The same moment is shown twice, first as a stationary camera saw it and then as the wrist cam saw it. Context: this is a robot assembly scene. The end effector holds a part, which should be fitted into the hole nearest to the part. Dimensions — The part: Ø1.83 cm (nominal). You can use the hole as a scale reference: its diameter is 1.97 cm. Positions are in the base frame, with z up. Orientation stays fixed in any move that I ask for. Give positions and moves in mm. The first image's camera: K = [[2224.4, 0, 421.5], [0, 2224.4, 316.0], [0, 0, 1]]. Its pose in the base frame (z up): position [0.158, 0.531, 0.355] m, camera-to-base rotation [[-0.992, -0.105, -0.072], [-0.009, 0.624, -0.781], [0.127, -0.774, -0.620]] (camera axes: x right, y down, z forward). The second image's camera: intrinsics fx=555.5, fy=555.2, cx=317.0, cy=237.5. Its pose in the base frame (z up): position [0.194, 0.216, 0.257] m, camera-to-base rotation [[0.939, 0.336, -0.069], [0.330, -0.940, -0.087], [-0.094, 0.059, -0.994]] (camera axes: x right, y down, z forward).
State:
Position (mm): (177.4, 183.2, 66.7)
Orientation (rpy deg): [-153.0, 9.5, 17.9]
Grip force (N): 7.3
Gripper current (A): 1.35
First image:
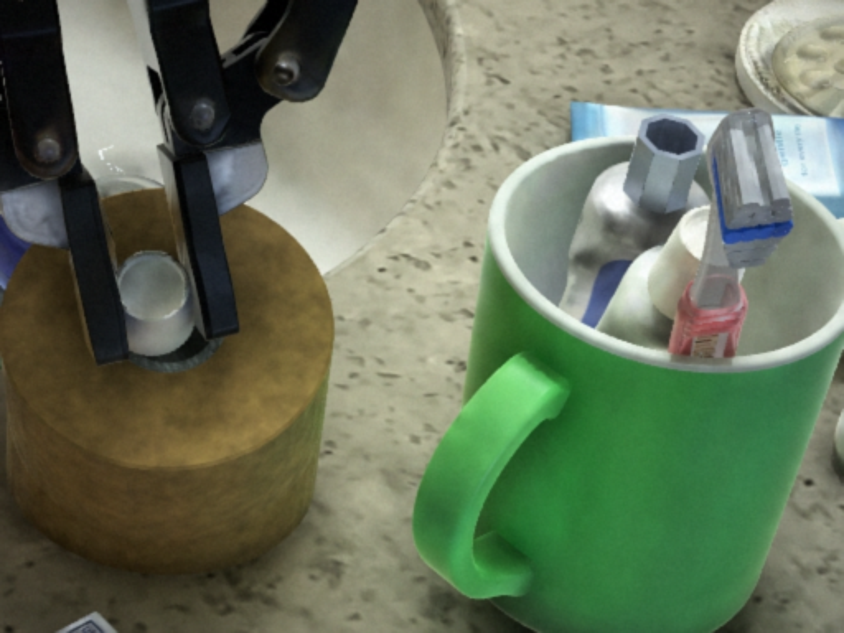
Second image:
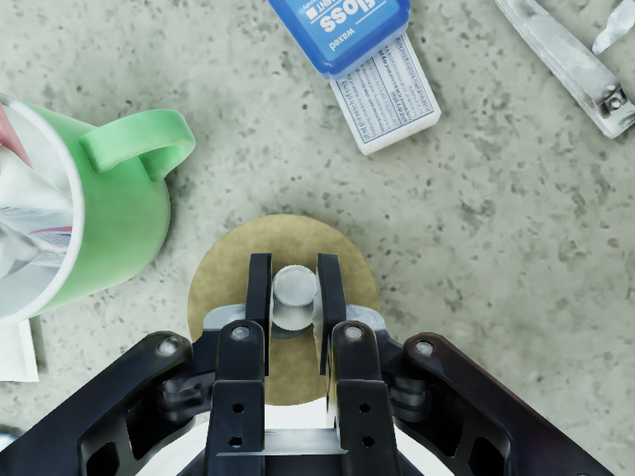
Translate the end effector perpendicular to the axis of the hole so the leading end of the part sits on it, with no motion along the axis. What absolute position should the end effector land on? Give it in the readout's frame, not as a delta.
(174.1, 182.7, 66.9)

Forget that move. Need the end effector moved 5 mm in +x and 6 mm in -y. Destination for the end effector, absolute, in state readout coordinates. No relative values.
(182.4, 177.2, 66.7)
